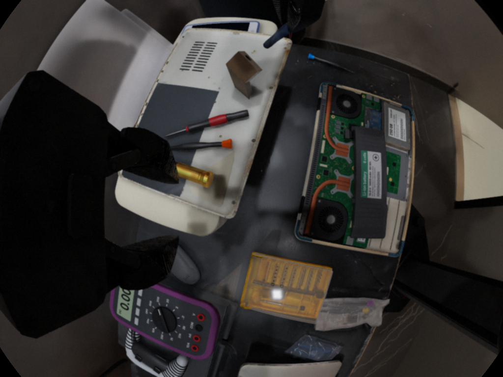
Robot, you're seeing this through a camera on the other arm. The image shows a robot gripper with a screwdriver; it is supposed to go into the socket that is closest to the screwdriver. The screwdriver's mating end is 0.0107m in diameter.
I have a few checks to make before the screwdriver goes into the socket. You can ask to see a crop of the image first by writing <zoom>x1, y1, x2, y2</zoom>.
<zoom>210, 0, 310, 100</zoom>
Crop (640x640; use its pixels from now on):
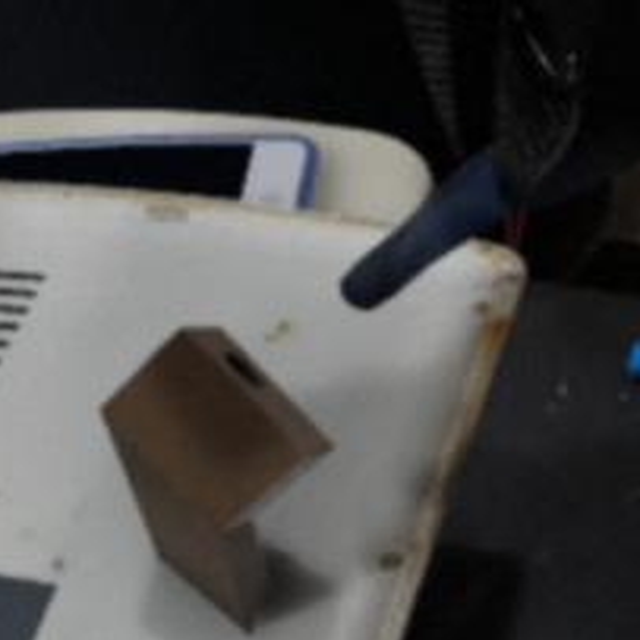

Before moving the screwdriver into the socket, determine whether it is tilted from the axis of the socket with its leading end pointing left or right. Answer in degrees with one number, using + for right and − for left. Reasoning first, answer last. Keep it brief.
Leading end at [348, 301]
30 mm back along its center line: [455, 213]
If it were straight, that would be at [455, 212]
The difference has a component of 0.4 px right
At about 4.81 px/mm, that's 0.4 / 4.81 = 0.1 mm
Its tail end leans asin(0.1 / 30) = 0° that way
Answer: 0
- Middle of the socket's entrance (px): [244, 370]
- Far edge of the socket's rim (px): [249, 366]
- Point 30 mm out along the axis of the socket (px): [346, 280]
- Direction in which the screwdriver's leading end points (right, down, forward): [-0.70, 0.42, 0.58]
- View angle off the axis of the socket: 76°
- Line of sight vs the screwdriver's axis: 82°
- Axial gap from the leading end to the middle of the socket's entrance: 26.6 mm
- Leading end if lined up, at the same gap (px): [334, 290]
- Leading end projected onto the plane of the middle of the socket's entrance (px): [258, 381]
